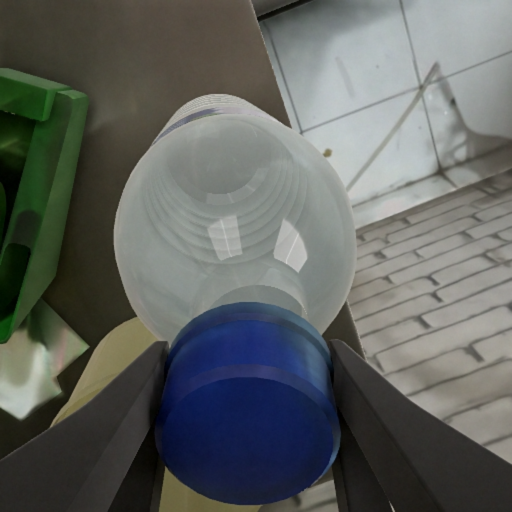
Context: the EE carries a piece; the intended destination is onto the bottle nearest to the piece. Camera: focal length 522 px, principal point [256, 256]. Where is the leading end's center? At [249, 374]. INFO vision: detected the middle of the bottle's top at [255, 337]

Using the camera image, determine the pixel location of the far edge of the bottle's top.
[263, 385]

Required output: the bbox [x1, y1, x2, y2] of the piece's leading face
[166, 302, 332, 436]

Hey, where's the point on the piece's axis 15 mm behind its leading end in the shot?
[248, 425]

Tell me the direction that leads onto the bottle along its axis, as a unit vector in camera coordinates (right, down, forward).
[-0.09, -0.33, 0.94]

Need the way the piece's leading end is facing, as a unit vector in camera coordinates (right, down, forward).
[0.01, -0.43, 0.90]

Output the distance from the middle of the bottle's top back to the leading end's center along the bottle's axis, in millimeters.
11.1

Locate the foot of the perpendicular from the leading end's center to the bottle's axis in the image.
[260, 362]

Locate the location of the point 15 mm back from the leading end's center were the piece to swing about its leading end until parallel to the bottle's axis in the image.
[256, 417]

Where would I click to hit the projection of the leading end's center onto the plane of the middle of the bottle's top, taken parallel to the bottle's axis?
[245, 348]

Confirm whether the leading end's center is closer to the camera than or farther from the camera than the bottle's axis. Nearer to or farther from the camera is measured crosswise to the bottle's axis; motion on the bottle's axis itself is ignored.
farther

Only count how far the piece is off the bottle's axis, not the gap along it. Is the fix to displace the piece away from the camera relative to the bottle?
No

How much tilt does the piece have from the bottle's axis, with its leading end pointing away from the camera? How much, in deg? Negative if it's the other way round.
-5.4

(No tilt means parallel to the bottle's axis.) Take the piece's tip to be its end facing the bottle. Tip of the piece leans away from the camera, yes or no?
No

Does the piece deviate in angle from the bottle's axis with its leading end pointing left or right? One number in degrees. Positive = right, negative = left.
6.6

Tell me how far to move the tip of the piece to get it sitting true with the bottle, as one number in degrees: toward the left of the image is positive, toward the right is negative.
6.6°

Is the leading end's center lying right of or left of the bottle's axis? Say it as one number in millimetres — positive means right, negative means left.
-2.7

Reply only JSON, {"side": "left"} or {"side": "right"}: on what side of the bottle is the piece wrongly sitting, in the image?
{"side": "left"}

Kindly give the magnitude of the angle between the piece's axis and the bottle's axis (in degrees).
8.5
